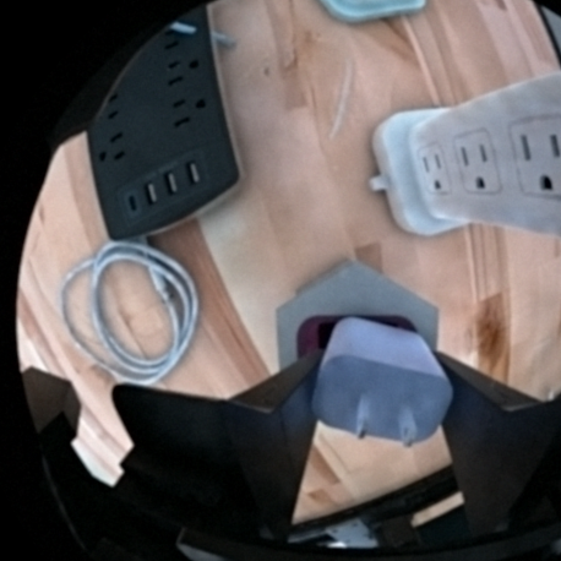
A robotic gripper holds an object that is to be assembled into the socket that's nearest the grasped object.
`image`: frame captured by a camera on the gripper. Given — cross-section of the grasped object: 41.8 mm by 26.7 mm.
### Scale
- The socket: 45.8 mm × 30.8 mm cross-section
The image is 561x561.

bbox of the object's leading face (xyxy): [328, 318, 424, 384]
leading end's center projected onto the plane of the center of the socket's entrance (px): (376, 351)
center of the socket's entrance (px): (357, 356)

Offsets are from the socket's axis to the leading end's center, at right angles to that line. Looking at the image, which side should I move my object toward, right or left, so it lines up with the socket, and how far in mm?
Left, 8.8 mm

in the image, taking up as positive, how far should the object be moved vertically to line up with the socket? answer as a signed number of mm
-1.9 mm

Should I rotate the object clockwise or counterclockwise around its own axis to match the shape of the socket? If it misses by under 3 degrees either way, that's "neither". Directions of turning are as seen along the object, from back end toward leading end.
counterclockwise

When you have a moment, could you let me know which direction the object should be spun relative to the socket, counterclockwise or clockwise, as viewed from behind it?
Counterclockwise

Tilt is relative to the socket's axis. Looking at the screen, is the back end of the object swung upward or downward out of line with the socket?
downward

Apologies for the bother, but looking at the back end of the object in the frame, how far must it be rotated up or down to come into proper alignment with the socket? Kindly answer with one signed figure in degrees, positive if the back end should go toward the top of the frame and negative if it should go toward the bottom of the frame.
+7.0°
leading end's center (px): (376, 353)

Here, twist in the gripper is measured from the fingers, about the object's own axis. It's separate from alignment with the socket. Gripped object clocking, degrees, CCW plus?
-13.5°
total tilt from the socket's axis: 7.0 degrees
